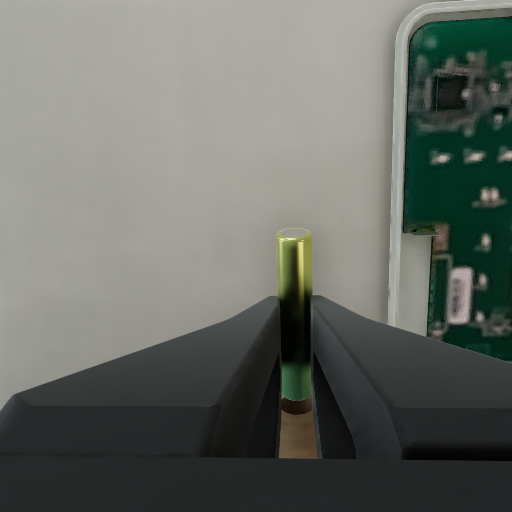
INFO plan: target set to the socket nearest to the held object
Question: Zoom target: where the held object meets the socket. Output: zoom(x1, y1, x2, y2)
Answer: zoom(190, 290, 390, 490)
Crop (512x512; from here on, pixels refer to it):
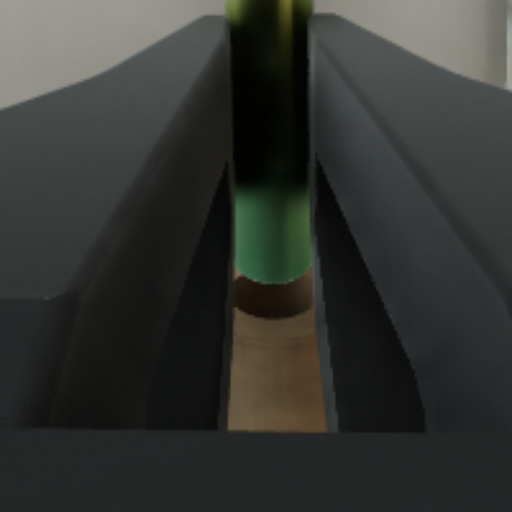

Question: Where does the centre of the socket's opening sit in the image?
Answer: (273, 292)

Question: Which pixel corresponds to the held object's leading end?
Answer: (273, 267)

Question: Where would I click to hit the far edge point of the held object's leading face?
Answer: (272, 241)

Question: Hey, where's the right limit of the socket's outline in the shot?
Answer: (319, 291)

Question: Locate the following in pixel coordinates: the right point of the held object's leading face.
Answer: (314, 267)

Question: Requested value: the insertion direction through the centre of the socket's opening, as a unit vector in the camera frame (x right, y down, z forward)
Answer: [0.05, 0.96, 0.29]

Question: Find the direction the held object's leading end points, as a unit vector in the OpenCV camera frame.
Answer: [0.04, 0.93, 0.37]

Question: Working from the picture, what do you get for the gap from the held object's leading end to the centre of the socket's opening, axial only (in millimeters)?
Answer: 6.2 mm

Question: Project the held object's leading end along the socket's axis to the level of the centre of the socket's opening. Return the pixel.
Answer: (274, 323)

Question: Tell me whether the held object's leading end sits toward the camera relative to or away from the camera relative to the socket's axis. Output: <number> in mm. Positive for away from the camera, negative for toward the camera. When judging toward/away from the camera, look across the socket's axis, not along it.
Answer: -5.2

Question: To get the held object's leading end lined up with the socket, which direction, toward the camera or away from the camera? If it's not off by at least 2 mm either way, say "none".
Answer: away

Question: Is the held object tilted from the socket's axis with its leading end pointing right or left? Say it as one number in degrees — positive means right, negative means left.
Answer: -1

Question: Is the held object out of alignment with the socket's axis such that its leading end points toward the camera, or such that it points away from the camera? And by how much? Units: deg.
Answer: away, 5°
